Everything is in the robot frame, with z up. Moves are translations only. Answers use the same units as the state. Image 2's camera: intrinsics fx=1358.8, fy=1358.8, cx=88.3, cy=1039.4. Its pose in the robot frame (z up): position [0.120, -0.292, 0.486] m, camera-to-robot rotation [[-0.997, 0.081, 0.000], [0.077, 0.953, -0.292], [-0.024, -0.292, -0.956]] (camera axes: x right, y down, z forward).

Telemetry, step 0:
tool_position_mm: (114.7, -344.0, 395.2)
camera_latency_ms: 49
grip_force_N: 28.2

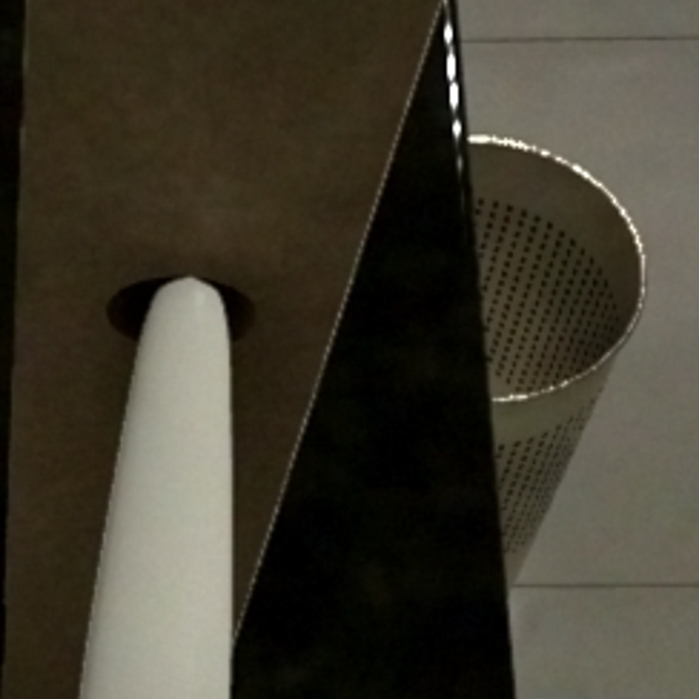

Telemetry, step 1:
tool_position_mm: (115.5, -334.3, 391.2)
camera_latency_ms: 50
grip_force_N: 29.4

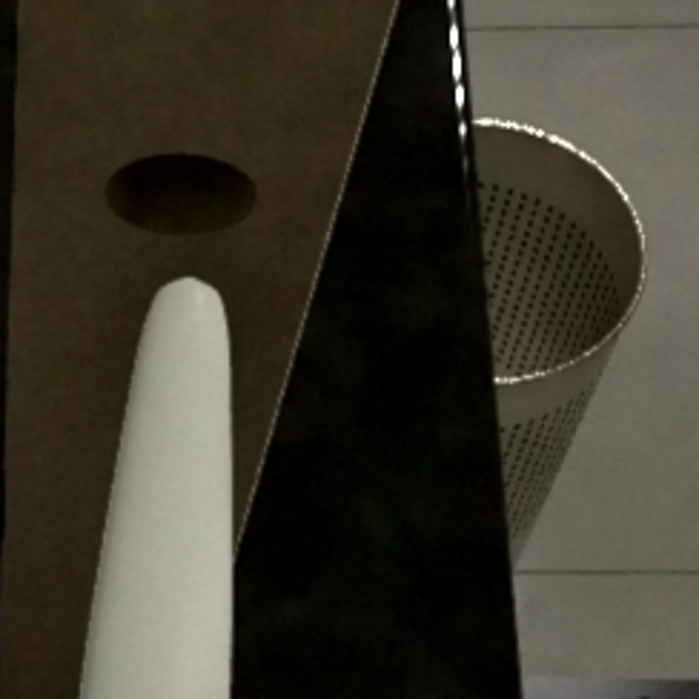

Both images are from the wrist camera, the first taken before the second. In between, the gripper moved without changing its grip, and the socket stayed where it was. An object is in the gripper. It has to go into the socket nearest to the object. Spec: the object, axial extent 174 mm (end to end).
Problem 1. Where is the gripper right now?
(115.5, -334.3, 391.2)
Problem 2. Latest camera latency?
50 ms
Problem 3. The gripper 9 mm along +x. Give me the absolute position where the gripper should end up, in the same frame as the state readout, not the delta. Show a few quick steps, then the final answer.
Now at (115.5, -334.3, 391.2)
Move by (9.0, 0.0, 0.0)
x: 115.5 + 9.0 = 124.5
y: -334.3 + 0.0 = -334.3
z: 391.2 + 0.0 = 391.2
=> (124.5, -334.3, 391.2)
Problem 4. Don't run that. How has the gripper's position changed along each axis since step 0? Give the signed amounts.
(0.8, 9.7, -4.0)
